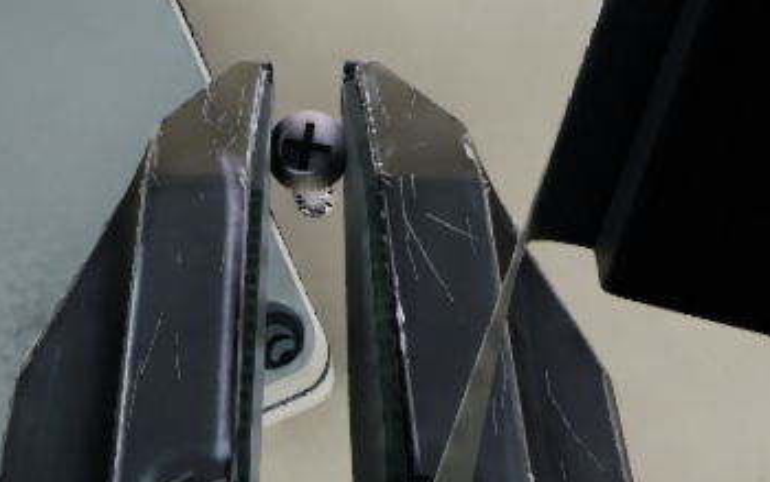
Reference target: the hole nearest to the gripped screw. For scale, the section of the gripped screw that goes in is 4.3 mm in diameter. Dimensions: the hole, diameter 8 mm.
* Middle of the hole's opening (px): (270, 335)
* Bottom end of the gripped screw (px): (315, 199)
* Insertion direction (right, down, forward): [0.06, 0.25, 0.97]

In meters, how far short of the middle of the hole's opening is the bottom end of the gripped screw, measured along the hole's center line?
Hard to tell when looking along the axis: probably 0.0140 to 0.0310 m. A look from the side would settle it.
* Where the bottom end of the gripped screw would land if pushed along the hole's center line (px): (325, 247)

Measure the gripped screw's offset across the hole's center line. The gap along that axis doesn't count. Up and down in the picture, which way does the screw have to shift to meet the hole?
Down
